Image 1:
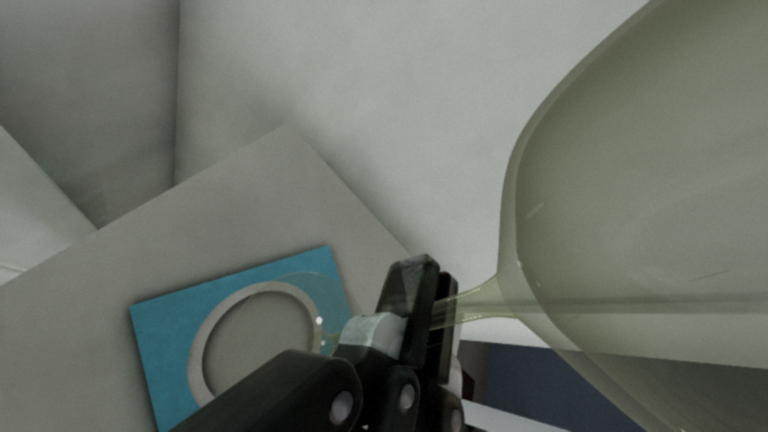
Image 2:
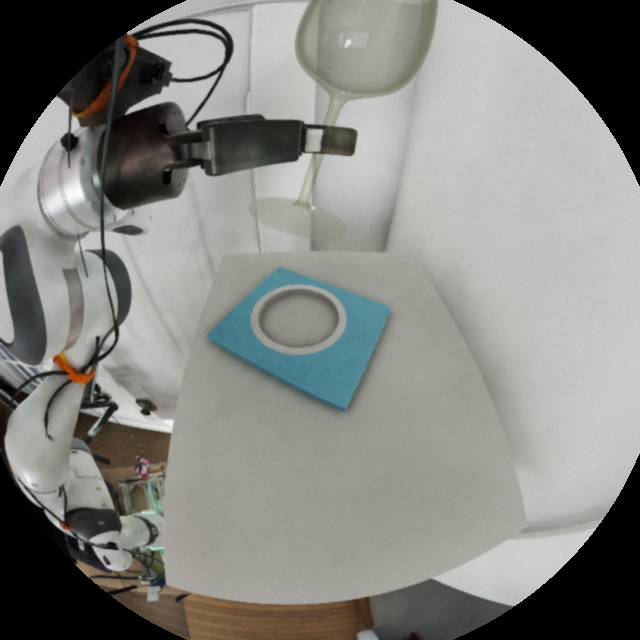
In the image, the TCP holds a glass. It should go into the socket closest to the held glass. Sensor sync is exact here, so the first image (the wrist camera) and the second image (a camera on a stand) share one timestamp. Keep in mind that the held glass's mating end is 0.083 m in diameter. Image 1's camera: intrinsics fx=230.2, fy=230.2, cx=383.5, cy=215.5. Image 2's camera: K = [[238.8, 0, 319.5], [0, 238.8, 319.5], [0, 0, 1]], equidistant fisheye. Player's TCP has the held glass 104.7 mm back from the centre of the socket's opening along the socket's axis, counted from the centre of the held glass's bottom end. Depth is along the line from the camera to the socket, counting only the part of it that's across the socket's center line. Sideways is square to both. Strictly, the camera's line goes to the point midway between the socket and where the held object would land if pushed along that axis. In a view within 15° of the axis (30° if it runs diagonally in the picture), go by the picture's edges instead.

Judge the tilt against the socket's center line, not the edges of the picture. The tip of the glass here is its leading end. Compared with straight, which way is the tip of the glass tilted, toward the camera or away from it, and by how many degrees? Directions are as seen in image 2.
Toward the camera, 2°

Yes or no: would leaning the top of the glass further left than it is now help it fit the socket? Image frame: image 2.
yes

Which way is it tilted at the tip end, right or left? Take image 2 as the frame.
left

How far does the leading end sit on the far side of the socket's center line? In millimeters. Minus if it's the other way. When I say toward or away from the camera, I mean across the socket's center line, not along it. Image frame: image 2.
11.6
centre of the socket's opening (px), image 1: (266, 343)
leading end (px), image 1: (310, 350)
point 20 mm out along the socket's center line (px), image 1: (273, 346)
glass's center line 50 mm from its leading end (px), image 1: (379, 330)
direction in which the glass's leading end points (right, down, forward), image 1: [-0.72, 0.46, 0.51]
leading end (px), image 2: (298, 216)
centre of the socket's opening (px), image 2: (298, 314)
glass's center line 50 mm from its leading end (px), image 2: (316, 159)
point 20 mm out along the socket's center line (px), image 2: (298, 301)
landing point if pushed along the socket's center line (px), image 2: (298, 307)
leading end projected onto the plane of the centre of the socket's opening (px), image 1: (255, 335)

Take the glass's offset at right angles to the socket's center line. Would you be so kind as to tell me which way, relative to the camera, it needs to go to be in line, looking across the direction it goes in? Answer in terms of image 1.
Away from the camera

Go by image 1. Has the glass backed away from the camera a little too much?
No

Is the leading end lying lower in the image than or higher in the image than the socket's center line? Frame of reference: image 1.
higher
